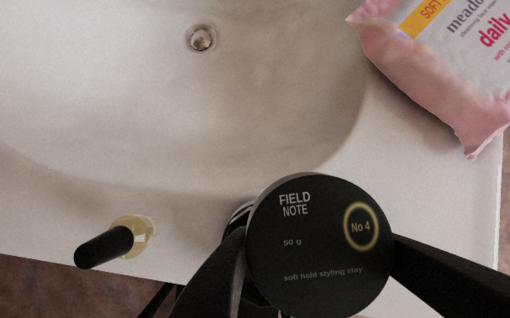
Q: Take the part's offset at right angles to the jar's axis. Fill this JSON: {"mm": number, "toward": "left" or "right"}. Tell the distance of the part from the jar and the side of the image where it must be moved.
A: {"mm": 30.0, "toward": "left"}
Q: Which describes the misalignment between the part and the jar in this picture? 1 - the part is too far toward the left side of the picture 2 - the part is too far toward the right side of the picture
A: 2
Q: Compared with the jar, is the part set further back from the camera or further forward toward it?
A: Further forward
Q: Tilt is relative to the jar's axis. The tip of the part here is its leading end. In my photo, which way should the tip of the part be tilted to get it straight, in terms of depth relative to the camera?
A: Away from the camera
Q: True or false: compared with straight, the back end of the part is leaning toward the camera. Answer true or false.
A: false
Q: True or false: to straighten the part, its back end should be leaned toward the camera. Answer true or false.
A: true
